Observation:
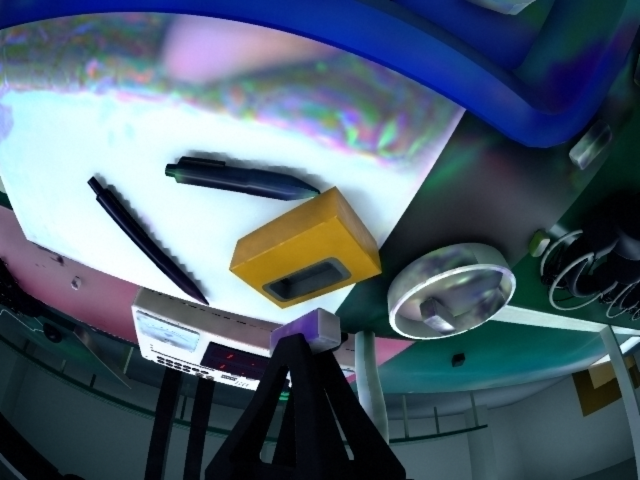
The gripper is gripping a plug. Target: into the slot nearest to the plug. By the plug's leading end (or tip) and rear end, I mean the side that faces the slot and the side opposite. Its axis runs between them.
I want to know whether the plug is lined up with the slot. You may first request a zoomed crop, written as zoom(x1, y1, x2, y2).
zoom(220, 220, 370, 370)
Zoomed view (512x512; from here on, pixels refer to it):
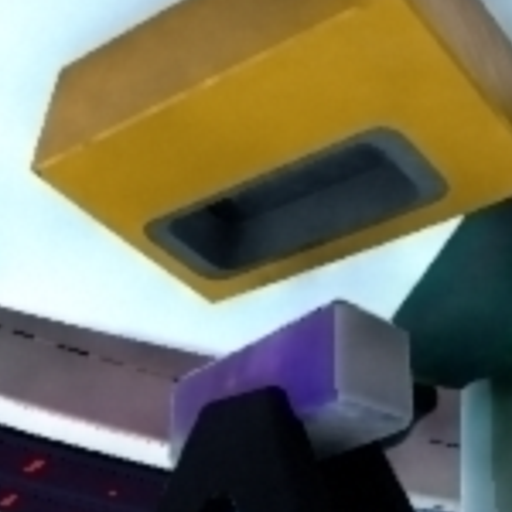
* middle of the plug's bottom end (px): (283, 352)
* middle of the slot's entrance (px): (289, 212)
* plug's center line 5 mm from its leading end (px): (283, 382)
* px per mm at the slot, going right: 6.6
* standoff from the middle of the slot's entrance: 19.2 mm
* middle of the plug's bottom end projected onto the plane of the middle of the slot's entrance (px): (290, 245)

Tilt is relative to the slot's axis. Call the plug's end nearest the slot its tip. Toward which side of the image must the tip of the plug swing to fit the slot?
Right

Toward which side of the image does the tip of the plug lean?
Left

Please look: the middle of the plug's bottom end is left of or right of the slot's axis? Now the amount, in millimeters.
right, 0.4 mm

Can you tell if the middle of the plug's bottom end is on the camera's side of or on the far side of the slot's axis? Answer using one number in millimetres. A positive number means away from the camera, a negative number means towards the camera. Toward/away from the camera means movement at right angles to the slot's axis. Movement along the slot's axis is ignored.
8.6

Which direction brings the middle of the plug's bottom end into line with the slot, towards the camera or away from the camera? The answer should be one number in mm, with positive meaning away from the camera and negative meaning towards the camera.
-8.6

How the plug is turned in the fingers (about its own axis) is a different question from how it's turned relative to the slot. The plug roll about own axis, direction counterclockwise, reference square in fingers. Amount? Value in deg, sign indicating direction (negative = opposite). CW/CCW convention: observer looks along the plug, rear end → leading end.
7

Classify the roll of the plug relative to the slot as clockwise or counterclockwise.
counterclockwise
